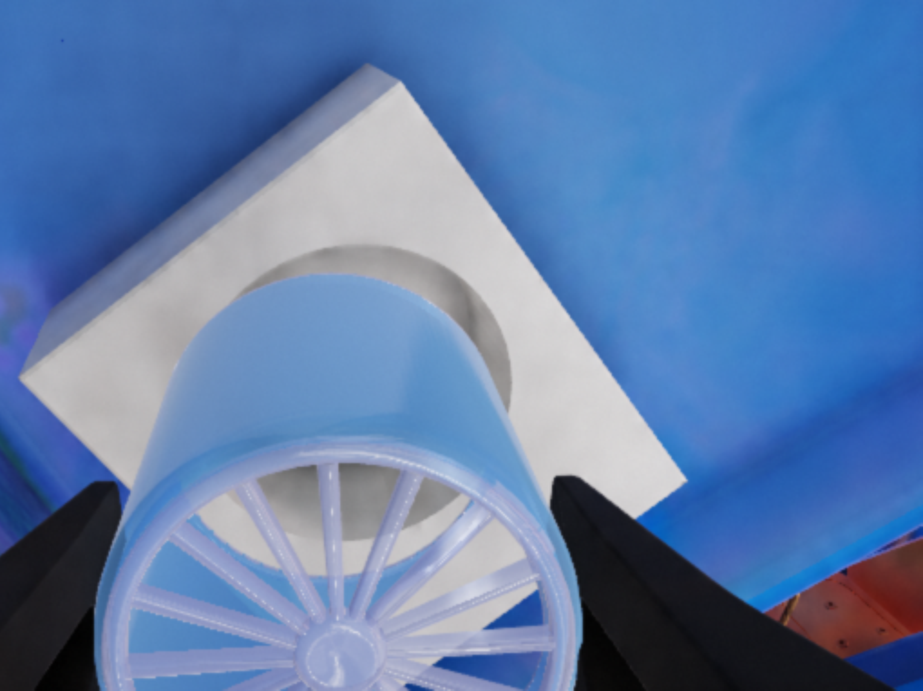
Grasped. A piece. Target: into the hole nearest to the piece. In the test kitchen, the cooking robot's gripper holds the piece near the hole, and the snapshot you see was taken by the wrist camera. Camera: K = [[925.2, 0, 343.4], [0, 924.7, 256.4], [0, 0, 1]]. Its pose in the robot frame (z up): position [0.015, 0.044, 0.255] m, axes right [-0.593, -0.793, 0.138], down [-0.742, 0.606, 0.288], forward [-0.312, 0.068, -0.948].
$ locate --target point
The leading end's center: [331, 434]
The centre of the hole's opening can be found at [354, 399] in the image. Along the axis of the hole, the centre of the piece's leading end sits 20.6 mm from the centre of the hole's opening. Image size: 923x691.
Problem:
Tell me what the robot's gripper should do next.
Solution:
Swing the piece's tail end 5 deg right and 3 deg away from the camera, pivoting on its leading end. Shift the piece 6 mm right and 6 mm away from the camera. Then push it straight in.
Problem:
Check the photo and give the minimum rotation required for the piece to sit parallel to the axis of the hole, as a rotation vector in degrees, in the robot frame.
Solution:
[4, -5, 0]
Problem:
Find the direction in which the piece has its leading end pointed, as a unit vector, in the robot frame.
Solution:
[-0.09, -0.07, -0.99]
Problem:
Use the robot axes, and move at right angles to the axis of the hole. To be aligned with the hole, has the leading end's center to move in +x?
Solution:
no
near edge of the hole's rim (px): [310, 251]
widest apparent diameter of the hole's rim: 325 px
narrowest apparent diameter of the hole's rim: 291 px
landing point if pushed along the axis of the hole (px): [317, 382]
